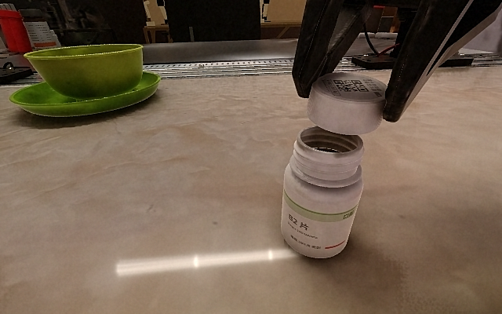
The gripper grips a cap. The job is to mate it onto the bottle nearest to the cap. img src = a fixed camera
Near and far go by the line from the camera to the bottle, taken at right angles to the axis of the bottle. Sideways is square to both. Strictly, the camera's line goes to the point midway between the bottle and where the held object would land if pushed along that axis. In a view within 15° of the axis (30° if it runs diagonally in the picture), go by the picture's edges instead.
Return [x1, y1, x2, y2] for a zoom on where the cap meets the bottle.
[270, 40, 410, 180]
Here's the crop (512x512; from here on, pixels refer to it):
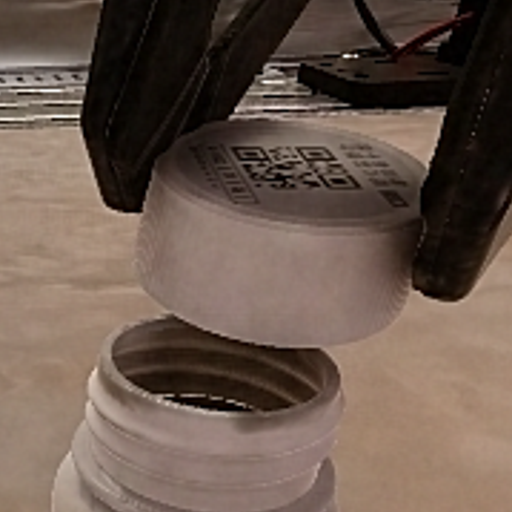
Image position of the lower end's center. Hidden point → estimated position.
(262, 275)
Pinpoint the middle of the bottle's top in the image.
(216, 358)
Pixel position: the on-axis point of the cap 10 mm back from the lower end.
(289, 180)
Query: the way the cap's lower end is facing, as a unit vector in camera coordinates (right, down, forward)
[0.01, 0.77, 0.64]
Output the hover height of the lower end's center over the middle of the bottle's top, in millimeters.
4.6 mm
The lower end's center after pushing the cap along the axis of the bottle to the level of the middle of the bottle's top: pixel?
(254, 317)
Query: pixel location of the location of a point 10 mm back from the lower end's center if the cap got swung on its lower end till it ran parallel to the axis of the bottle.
(282, 175)
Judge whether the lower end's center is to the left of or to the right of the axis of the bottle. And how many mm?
Right, 2.8 mm
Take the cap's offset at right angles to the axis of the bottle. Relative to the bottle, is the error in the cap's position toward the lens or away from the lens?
Away from the lens
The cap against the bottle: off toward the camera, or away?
away
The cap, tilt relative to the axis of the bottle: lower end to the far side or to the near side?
Far side
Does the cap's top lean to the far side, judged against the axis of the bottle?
No
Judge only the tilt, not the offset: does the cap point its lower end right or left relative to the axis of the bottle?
Left
